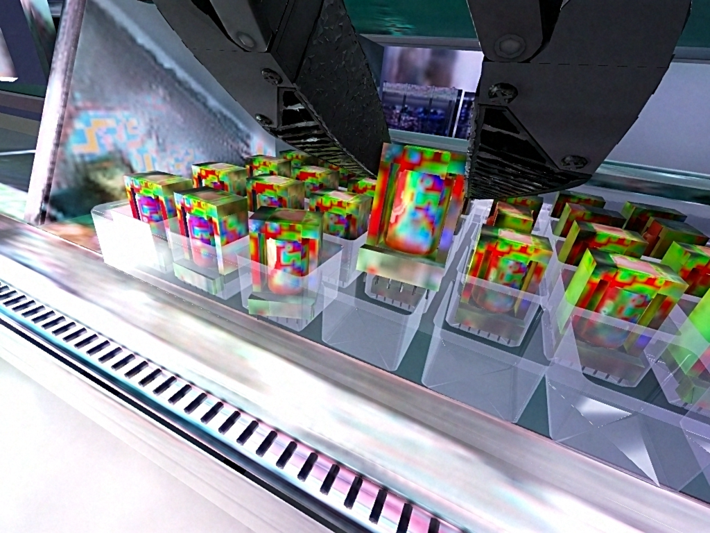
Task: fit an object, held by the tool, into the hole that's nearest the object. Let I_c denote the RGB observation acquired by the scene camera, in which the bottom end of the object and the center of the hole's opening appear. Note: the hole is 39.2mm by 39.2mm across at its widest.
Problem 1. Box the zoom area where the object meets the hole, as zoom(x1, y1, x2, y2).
zoom(270, 140, 530, 400)
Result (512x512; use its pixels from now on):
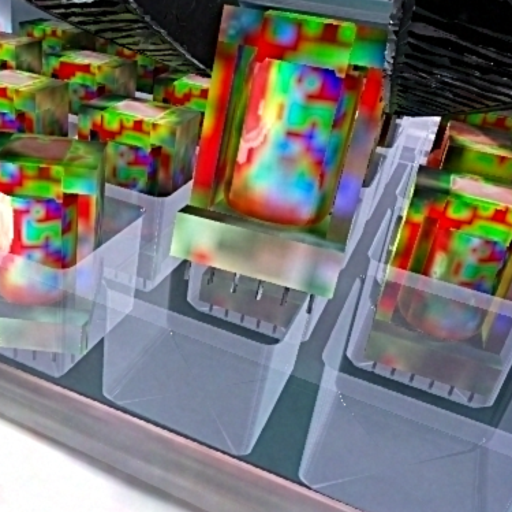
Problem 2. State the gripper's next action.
Swing the object's upper end 9° towards the camera, pivoting on its bottom. Twist it 6° clockwise, as seen from its upper end. Move the object 8.9 mm left and 3.3 mm away from the camera. Then slide it straight in.
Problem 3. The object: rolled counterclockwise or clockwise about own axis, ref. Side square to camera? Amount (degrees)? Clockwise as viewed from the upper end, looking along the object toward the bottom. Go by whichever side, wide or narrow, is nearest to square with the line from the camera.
7° clockwise
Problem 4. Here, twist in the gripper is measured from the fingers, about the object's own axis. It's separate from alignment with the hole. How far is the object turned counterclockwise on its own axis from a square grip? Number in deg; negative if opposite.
6
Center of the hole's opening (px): (219, 272)
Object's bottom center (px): (260, 271)
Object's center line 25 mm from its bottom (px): (285, 160)
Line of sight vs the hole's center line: 60°
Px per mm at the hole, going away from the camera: 2.2
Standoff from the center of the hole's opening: 3.8 mm
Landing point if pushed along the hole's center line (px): (257, 286)
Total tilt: 9°
